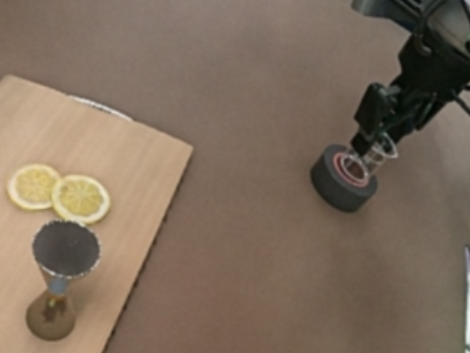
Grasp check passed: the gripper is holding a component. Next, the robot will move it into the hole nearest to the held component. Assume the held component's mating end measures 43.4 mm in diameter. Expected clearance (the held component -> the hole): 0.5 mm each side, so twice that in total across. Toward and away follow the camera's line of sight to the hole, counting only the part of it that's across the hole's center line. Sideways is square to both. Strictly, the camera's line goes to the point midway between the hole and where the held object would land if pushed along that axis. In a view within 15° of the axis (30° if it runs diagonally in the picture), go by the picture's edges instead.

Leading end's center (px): [353, 169]
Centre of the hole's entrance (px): [351, 169]
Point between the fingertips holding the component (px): [370, 150]
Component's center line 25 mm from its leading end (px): [363, 157]
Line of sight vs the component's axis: 56 degrees
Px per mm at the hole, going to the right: 0.8
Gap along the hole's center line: 0.2 cm
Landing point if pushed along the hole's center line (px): [352, 170]
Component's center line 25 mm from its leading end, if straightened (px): [363, 157]

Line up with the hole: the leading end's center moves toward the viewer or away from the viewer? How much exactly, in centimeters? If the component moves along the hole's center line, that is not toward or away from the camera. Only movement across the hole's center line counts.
Unclear from this view: somewhere between 0.1 cm toward and 1.4 cm away. I'd look again from closer, or from another side.

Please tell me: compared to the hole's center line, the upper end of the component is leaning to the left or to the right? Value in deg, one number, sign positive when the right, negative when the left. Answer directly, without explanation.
1

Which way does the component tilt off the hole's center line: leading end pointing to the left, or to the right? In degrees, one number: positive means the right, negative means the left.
-1
